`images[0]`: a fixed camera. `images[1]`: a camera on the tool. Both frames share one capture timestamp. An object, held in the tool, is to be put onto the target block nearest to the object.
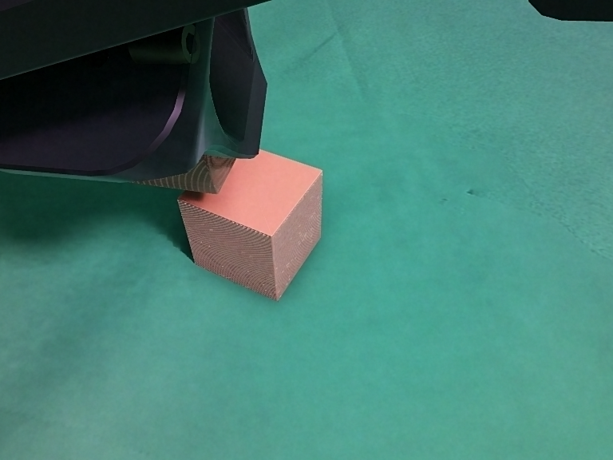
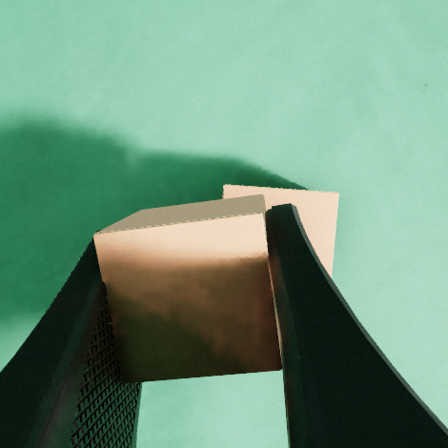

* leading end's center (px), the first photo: [187, 149]
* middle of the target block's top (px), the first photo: [251, 183]
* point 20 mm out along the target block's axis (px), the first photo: [244, 124]
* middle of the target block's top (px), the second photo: [276, 243]
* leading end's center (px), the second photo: [209, 260]
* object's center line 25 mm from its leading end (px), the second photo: [192, 294]
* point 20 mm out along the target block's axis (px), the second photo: [285, 254]
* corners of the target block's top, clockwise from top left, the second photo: [222, 183], [340, 192], [329, 303], [215, 294]
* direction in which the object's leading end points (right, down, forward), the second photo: [0.09, -0.19, 0.98]
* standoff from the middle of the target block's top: 9 mm
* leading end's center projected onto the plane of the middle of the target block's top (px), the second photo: [211, 255]
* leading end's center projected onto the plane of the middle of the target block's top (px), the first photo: [193, 174]

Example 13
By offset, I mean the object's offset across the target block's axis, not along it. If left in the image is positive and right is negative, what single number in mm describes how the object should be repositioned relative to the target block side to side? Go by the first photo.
-16 mm

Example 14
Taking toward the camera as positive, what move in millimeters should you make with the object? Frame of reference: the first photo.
8 mm

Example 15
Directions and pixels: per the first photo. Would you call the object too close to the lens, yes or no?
No

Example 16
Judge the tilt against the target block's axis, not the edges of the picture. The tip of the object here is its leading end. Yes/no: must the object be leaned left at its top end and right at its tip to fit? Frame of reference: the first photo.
no

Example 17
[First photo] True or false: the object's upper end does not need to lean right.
false

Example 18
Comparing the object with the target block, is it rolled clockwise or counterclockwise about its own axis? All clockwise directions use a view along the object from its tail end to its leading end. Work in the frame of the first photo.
counterclockwise

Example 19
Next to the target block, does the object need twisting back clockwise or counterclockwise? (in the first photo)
clockwise

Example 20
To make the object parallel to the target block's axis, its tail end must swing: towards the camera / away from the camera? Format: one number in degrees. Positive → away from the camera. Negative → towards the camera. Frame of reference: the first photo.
+2

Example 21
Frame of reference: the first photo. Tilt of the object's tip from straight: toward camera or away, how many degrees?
Away, 2°

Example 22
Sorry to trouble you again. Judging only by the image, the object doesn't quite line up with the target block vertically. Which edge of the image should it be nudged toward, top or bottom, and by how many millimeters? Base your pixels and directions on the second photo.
Top, 3 mm

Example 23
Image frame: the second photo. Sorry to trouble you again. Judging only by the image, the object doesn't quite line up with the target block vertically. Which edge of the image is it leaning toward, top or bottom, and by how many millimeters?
Bottom, 3 mm
